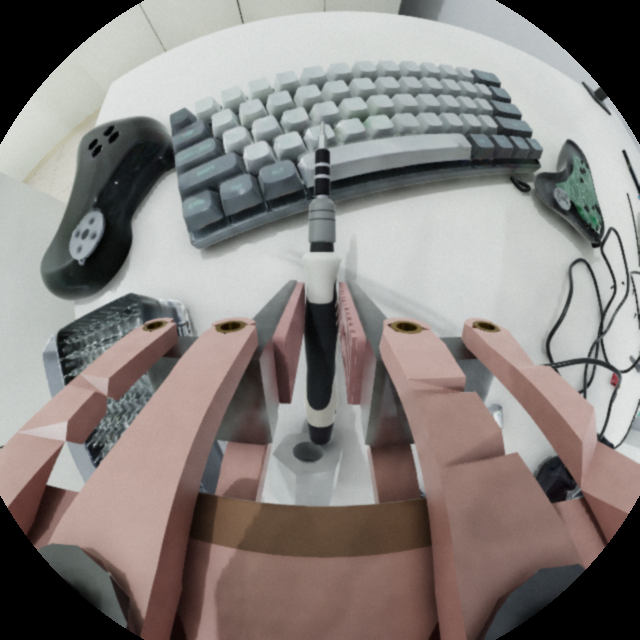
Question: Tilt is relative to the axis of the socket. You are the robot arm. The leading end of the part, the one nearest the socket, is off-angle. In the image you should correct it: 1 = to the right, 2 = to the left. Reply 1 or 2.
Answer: 2
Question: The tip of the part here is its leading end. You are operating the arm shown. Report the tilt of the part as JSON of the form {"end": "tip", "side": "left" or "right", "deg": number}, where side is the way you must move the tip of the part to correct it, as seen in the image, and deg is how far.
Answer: {"end": "tip", "side": "left", "deg": 4}
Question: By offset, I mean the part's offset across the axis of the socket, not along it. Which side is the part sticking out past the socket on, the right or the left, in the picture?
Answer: right
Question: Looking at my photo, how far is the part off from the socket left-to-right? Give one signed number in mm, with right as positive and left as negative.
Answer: +5.8 mm
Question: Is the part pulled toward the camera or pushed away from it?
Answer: pushed
